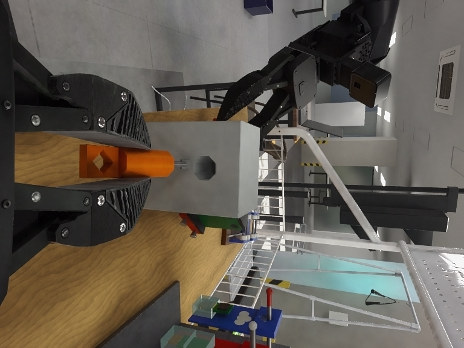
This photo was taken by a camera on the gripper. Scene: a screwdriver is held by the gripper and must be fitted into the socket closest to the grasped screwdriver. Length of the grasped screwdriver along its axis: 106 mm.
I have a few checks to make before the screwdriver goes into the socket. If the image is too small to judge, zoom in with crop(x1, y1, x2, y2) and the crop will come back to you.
crop(100, 120, 230, 250)
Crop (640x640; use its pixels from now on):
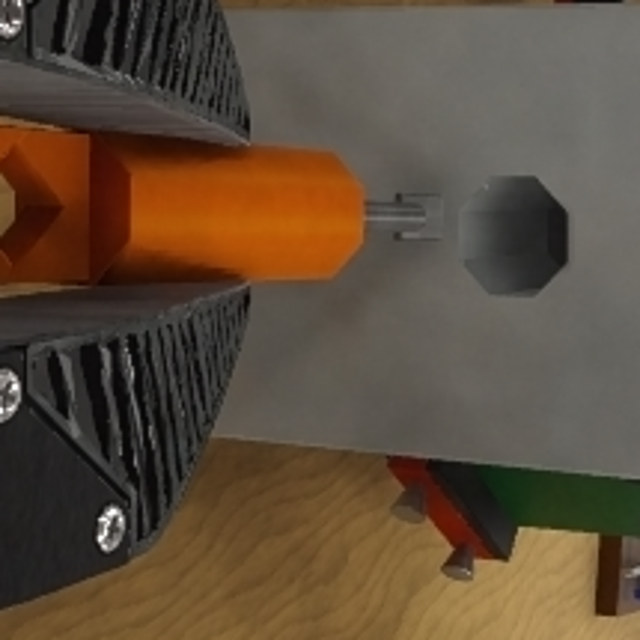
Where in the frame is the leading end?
(439, 218)
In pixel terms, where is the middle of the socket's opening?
(512, 236)
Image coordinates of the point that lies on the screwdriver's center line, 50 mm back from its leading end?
(252, 212)
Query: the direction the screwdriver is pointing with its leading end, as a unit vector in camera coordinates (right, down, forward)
[0.41, -0.01, 0.91]
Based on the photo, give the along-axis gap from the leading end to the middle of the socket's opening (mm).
5.2 mm
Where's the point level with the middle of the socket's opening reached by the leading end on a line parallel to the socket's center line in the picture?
(453, 217)
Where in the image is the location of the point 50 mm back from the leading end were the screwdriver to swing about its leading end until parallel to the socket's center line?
(273, 222)
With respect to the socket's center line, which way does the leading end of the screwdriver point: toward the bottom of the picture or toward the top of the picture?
down
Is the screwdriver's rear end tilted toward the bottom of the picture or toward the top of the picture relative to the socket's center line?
up
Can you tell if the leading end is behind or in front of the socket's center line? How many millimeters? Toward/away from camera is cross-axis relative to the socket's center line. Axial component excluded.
behind, 11.3 mm
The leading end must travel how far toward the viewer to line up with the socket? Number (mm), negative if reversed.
11.3
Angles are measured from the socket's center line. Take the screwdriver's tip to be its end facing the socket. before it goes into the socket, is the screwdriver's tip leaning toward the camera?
yes
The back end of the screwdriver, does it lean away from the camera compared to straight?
Yes
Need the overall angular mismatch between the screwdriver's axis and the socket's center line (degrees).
4°
